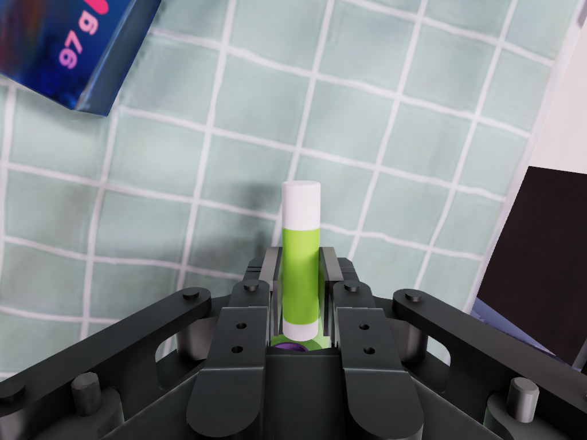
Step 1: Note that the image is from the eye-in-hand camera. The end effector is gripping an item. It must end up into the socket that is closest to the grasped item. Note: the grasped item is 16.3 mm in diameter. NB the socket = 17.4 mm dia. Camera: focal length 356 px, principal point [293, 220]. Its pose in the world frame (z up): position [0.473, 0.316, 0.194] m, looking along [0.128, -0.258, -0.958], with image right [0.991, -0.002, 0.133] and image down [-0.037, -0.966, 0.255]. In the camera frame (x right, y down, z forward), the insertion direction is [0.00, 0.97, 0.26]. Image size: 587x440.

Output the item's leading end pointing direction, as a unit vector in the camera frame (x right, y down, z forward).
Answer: [0.00, 0.97, 0.22]
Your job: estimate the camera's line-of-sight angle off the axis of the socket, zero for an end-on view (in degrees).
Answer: 54°
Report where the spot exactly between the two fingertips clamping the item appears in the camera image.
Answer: [300, 273]
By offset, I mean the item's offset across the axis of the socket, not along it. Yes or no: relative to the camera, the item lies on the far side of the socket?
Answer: Yes
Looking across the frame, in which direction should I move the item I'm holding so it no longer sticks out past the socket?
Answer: To the left.
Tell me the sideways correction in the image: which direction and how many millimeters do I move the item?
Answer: Left, 5.7 mm
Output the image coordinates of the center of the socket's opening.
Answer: [287, 355]
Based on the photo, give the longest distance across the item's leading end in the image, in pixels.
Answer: 35 px
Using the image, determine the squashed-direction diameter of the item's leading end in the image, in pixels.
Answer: 19 px
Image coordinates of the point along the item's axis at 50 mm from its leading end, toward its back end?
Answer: [300, 227]
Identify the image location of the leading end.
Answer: [300, 332]
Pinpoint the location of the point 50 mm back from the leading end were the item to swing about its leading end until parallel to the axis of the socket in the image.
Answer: [301, 229]
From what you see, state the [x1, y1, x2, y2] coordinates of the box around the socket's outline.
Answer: [268, 343, 307, 367]
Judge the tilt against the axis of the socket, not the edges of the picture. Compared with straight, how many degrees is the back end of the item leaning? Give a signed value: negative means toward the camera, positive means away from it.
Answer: +2°
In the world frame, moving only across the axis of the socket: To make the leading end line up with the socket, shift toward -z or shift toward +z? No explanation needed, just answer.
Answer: +z
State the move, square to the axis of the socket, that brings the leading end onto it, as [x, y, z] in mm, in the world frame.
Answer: [-6.6, 0.0, 6.1]
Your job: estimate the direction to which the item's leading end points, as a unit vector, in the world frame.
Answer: [-0.01, -1.00, 0.04]
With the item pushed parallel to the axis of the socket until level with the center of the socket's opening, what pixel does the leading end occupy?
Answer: [300, 346]
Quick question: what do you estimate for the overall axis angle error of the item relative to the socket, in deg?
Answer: 2°
